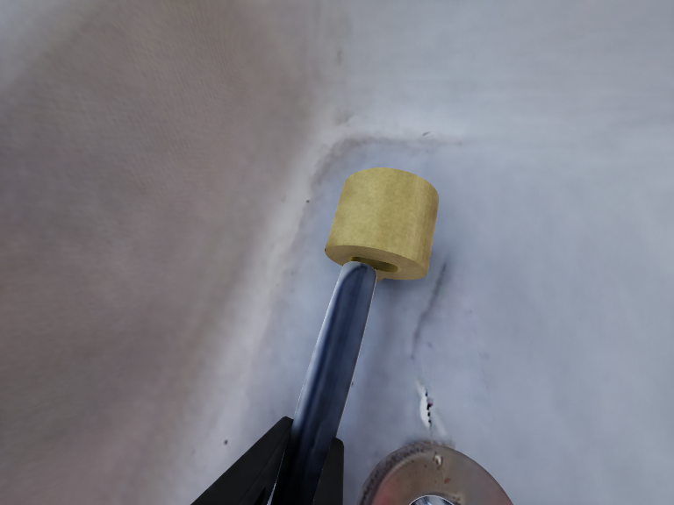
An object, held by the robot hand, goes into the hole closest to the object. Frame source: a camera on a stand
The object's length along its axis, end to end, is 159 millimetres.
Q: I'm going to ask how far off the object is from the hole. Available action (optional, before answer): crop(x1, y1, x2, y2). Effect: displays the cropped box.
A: crop(250, 160, 490, 400)
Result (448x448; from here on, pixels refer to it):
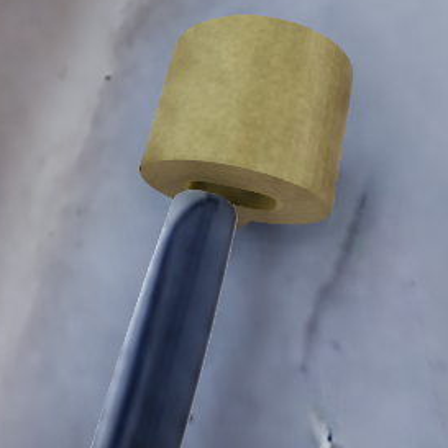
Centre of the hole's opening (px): (230, 196)
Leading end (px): (209, 193)
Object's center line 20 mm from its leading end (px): (179, 299)
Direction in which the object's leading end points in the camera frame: [0.30, -0.93, 0.23]
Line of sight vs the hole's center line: 75 degrees
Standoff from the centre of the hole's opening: 0.0015 m
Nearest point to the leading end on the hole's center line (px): (229, 203)
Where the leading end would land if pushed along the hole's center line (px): (211, 186)
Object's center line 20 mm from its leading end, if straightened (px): (184, 300)
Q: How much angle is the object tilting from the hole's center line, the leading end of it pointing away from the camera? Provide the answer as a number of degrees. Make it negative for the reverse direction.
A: -2
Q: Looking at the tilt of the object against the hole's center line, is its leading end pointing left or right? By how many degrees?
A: 3 degrees right
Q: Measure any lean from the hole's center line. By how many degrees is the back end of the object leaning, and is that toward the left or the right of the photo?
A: 3°, toward the left.
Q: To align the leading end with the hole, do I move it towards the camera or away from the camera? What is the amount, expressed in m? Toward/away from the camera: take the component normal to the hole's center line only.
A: 0.0036 m away
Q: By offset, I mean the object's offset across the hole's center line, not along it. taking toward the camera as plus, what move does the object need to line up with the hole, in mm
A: -3.6 mm
